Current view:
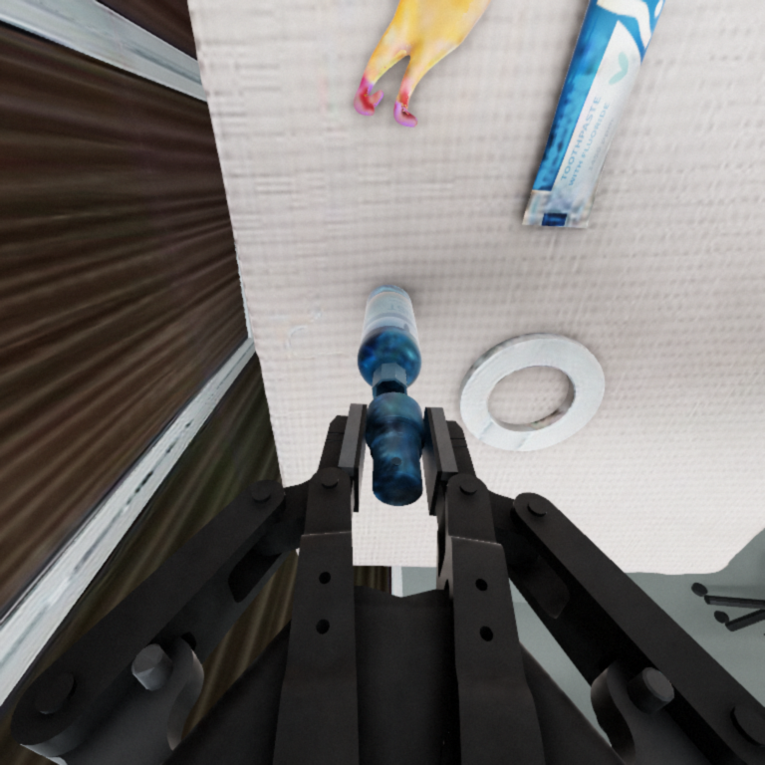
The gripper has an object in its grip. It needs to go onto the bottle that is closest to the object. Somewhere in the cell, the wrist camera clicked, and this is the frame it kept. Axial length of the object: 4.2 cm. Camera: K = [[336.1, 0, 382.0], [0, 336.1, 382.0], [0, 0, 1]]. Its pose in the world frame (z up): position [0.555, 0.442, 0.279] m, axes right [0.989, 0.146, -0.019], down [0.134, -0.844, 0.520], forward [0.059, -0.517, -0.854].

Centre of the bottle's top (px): [389, 393]
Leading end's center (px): [394, 413]
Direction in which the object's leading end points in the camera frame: [0.03, -0.54, 0.84]
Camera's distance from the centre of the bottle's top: 17.2 cm
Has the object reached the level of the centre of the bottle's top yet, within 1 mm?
No
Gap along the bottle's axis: 23.9 mm
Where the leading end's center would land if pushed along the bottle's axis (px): [394, 385]
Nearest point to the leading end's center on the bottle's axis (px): [389, 423]
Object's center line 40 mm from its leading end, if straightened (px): [395, 484]
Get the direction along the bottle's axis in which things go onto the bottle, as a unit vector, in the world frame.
[0.00, 0.00, -1.00]
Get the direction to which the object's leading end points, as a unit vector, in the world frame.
[0.01, 0.02, -1.00]
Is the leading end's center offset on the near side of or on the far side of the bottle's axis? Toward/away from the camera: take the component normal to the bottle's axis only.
Near side
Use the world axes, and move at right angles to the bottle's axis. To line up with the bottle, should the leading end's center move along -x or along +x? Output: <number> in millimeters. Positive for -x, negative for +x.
1.3
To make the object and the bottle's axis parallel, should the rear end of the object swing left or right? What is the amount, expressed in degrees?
Right, 1 deg
